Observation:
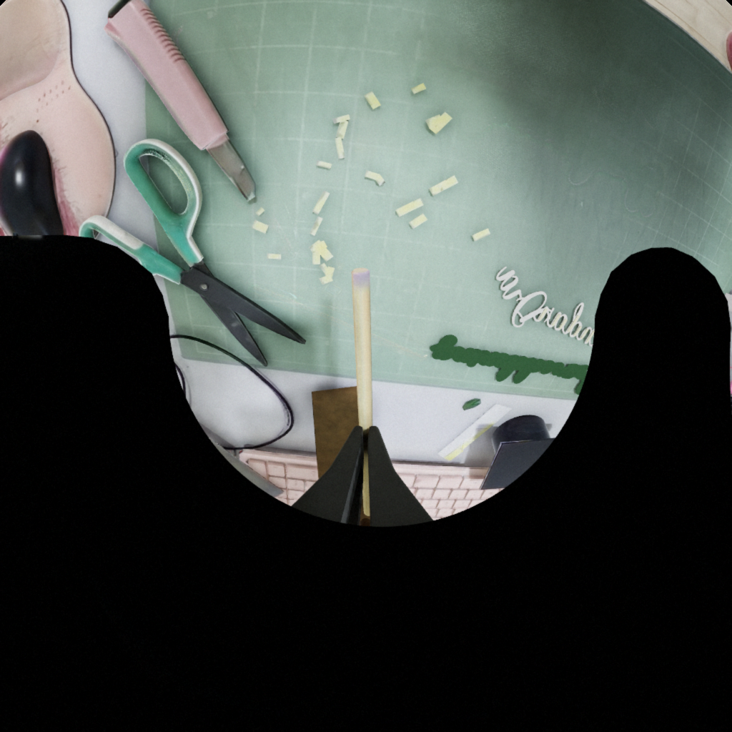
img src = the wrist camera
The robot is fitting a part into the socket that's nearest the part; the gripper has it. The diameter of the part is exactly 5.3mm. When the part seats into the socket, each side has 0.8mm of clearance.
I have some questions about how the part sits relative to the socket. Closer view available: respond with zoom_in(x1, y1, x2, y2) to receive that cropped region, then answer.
zoom_in(330, 440, 430, 540)
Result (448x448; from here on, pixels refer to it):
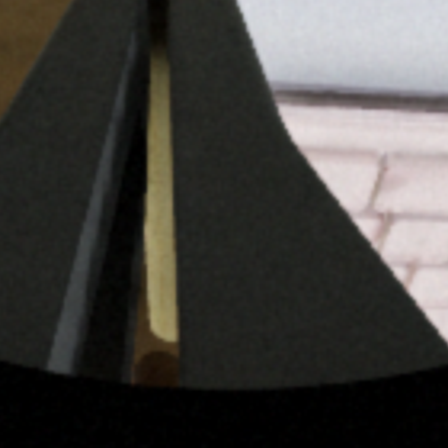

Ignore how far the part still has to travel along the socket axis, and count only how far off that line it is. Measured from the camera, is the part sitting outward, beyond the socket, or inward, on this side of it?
Inward

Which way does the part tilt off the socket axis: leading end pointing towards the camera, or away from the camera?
towards

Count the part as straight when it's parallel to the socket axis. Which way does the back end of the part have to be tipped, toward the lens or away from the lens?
Toward the lens
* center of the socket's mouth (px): [159, 375]
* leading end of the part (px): [173, 324]
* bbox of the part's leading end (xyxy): [150, 304, 196, 343]
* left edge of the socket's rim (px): [131, 376]
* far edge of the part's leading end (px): [172, 304]
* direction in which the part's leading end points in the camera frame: [0.03, 0.82, 0.57]
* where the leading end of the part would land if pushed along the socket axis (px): [176, 388]
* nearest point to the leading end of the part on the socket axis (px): [155, 310]
